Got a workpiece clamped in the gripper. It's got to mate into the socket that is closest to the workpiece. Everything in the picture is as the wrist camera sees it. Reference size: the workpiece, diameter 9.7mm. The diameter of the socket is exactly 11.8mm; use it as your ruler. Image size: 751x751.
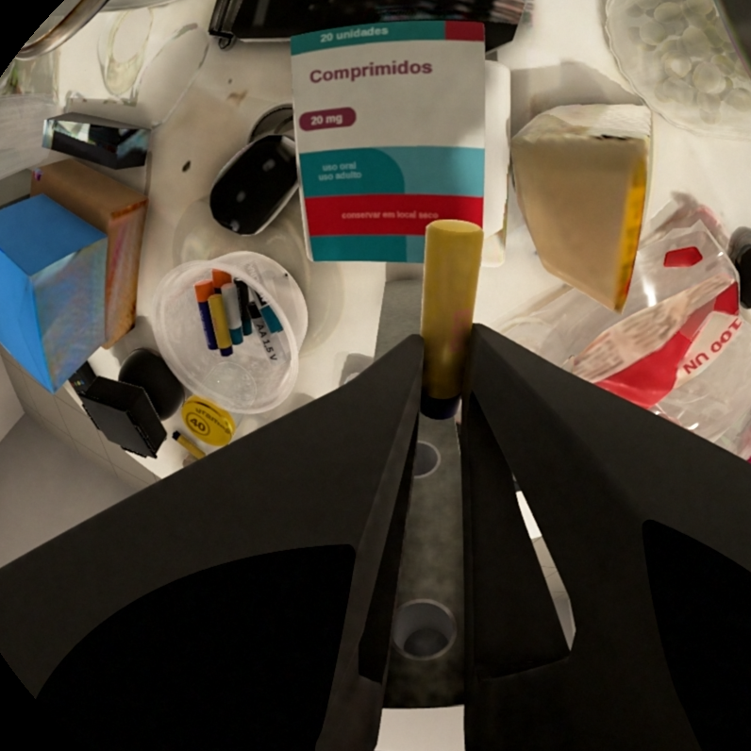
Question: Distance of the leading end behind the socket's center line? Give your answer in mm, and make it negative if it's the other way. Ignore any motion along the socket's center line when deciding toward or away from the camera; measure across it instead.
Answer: -1.4
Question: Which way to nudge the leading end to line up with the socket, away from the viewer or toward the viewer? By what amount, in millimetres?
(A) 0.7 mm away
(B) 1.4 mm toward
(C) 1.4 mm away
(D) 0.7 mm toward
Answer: C
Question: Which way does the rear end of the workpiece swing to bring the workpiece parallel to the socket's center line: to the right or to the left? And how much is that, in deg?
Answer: Left, 5 degrees
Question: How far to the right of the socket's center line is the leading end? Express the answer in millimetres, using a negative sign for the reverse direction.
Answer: +6.1
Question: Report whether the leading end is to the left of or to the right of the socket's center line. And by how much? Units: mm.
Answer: Right, 6.1 mm
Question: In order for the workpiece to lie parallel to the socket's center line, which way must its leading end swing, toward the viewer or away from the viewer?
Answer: Toward
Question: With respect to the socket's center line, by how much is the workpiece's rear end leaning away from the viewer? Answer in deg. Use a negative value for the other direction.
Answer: -2
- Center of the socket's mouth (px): (415, 458)
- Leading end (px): (437, 410)
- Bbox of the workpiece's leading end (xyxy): [418, 397, 456, 424]
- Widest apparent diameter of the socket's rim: 44 px
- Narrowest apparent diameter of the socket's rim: 33 px
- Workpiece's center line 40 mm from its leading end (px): (454, 236)
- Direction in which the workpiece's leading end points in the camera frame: [-0.05, 0.80, 0.60]
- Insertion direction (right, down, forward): [0.04, 0.82, 0.57]
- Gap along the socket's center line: 18.2 mm
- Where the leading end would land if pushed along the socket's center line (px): (438, 461)
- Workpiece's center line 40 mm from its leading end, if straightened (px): (432, 234)
